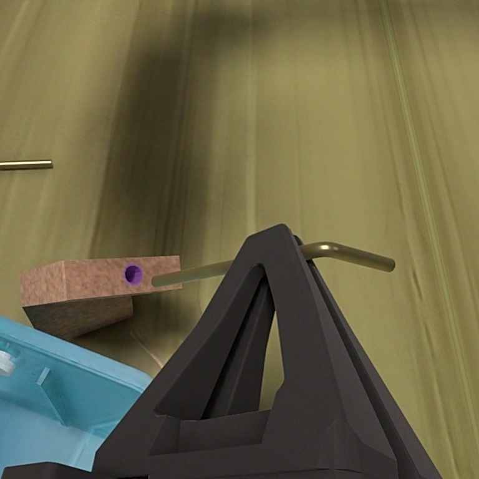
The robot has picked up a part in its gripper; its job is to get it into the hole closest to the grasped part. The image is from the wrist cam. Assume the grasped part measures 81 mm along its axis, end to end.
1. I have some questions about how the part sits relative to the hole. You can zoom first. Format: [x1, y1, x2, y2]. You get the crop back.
[100, 220, 220, 340]
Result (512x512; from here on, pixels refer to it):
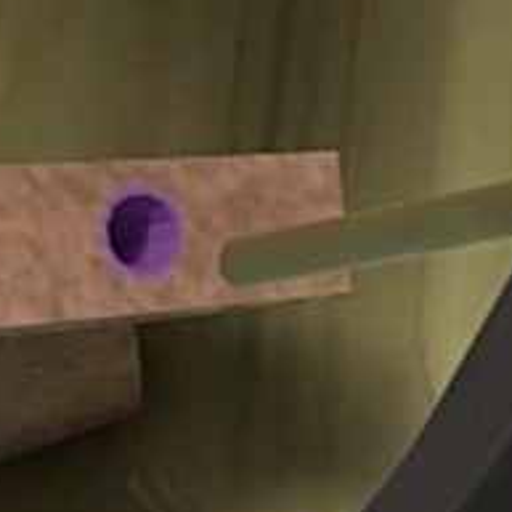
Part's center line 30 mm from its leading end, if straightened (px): (457,228)
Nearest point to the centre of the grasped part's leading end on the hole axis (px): (226,216)
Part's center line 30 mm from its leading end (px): (499,212)
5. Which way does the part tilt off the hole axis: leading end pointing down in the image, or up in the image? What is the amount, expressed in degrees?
Down, 1°
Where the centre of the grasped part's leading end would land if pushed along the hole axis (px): (153,277)
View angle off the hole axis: 31°
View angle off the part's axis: 43°
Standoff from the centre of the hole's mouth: 13.9 mm
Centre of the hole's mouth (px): (142,232)
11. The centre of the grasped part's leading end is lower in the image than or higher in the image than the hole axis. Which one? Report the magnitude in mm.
Lower, 4.2 mm
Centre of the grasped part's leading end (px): (237,263)
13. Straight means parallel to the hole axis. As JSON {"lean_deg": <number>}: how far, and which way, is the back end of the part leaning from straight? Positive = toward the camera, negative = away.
{"lean_deg": -9}
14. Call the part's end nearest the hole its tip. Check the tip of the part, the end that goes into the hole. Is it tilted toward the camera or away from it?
Toward the camera
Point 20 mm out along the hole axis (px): (266,208)
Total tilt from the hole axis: 9°
